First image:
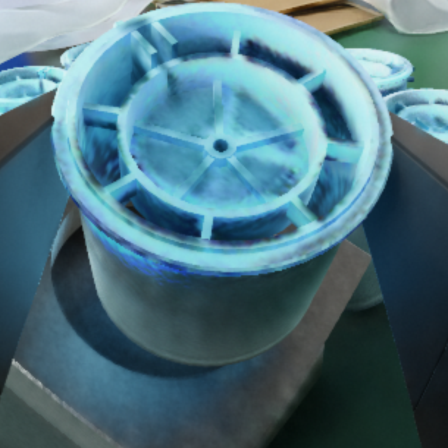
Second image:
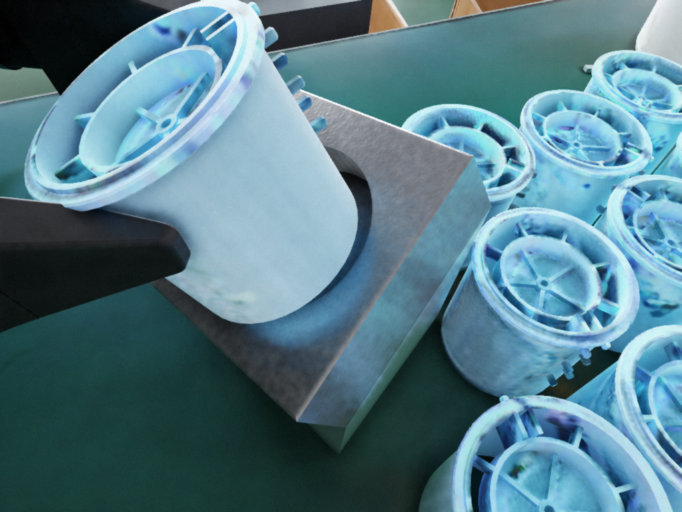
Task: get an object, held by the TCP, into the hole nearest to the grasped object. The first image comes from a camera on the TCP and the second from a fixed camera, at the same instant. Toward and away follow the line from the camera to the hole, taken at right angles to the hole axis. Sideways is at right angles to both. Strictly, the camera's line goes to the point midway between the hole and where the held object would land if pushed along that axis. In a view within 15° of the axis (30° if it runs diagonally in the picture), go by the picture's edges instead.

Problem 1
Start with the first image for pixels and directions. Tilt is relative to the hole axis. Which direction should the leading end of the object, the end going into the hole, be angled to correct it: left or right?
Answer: left
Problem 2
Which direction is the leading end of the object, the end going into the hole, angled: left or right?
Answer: right
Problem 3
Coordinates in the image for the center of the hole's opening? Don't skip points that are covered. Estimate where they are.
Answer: (166, 269)
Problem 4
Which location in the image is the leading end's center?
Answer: (205, 262)
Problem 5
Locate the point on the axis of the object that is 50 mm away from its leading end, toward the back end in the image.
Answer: (222, 127)
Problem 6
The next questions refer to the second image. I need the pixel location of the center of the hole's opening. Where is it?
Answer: (287, 223)
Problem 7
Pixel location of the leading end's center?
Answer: (274, 240)
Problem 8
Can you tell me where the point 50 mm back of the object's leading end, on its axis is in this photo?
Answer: (149, 105)
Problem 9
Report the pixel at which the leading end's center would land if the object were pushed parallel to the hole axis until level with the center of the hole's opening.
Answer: (285, 248)
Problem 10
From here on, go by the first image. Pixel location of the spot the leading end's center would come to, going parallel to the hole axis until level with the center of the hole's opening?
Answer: (199, 272)
